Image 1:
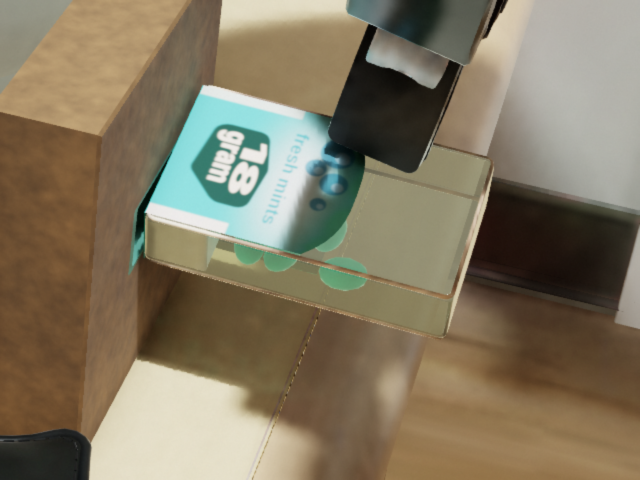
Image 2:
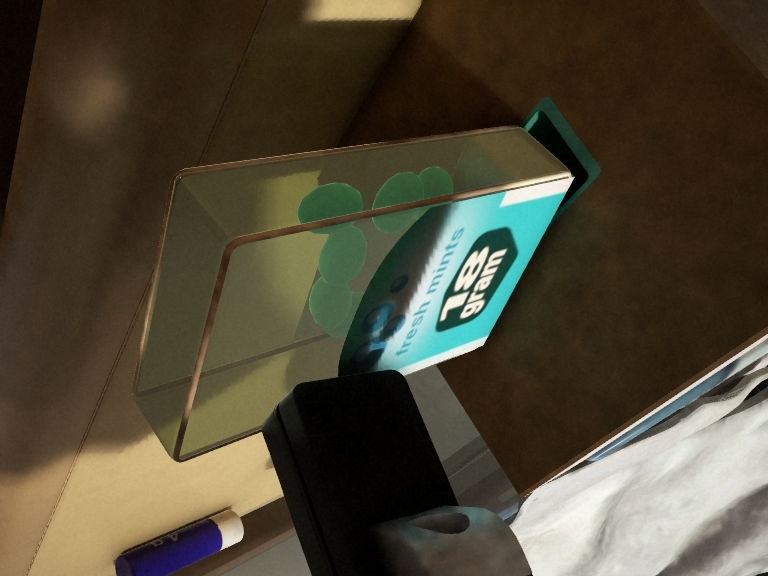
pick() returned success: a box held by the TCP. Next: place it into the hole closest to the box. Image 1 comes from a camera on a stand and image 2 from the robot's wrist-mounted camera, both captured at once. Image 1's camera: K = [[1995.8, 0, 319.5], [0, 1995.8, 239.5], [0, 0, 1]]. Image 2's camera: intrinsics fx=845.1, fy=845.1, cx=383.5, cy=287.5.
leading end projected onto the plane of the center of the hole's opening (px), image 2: (504, 240)

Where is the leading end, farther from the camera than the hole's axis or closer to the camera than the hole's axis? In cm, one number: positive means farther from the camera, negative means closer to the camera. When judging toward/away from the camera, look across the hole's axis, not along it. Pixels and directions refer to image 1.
-0.12
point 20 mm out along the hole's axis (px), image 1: (250, 207)
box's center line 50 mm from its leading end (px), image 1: (390, 224)
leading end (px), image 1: (173, 170)
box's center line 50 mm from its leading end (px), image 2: (281, 303)
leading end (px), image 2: (500, 241)

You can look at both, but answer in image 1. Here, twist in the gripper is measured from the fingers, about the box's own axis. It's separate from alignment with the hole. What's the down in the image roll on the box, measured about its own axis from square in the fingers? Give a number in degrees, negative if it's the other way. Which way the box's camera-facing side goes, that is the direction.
15.6
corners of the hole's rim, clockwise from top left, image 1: (196, 110), (190, 165), (131, 268), (136, 210)

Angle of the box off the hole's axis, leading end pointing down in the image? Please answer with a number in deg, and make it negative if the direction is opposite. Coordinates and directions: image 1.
-0.7
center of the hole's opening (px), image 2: (496, 219)

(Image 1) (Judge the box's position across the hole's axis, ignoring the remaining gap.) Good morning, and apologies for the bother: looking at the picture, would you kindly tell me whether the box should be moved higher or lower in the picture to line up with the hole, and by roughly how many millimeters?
Lower, by 4.1 mm

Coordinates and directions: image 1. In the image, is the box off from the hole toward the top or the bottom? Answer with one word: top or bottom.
top
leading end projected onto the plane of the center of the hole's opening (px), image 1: (168, 168)

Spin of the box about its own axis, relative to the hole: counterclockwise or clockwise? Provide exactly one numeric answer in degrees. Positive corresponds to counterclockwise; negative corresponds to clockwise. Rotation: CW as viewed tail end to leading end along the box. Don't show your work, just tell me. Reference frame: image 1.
14.4

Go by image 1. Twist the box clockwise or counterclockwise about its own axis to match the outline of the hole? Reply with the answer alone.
clockwise
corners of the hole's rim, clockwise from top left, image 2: (540, 107), (592, 174), (459, 314), (420, 255)
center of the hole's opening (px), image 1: (165, 186)
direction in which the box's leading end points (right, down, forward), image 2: [0.74, -0.22, 0.64]
